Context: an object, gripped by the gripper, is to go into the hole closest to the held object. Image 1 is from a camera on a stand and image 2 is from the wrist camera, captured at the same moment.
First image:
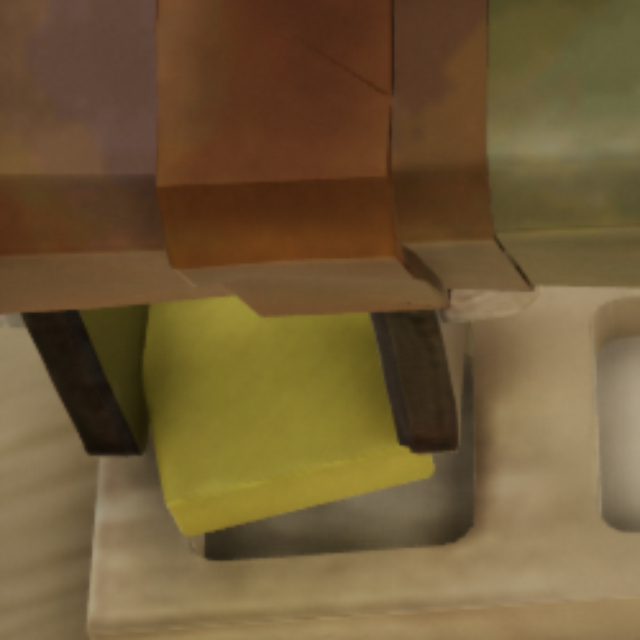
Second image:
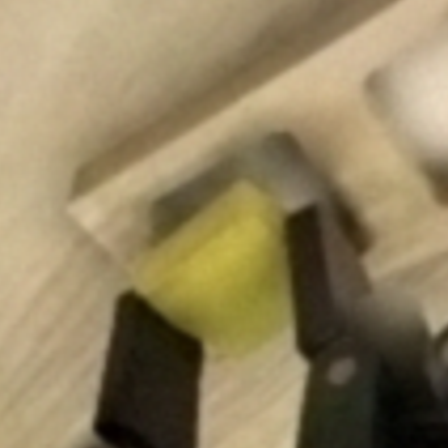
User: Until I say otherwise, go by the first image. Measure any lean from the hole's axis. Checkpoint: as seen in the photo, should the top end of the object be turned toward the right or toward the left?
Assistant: right
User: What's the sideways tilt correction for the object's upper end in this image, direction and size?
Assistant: Right, 3°
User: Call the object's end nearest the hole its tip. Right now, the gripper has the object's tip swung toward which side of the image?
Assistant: Right
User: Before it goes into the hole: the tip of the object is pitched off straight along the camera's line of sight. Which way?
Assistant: Away from the lens
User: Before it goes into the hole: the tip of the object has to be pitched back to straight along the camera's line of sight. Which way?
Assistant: Toward the lens
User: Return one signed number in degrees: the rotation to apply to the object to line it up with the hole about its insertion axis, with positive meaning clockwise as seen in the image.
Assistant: 11
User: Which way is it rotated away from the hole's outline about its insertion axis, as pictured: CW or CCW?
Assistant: CCW
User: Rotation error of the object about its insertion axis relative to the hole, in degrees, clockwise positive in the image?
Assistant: -11
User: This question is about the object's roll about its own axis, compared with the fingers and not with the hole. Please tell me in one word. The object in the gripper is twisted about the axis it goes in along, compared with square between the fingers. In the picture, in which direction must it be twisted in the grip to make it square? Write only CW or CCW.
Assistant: CW
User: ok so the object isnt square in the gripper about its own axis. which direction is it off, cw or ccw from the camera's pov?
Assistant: ccw
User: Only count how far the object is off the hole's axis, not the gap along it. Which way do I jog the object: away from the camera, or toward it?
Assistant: toward
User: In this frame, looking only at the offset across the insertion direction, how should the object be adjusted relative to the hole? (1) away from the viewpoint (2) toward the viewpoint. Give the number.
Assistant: 2
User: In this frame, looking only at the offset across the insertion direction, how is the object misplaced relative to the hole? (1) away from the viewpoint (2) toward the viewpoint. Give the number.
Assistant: 1
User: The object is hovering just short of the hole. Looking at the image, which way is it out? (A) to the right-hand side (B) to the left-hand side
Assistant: B
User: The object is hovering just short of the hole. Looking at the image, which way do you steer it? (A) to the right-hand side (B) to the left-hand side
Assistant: A
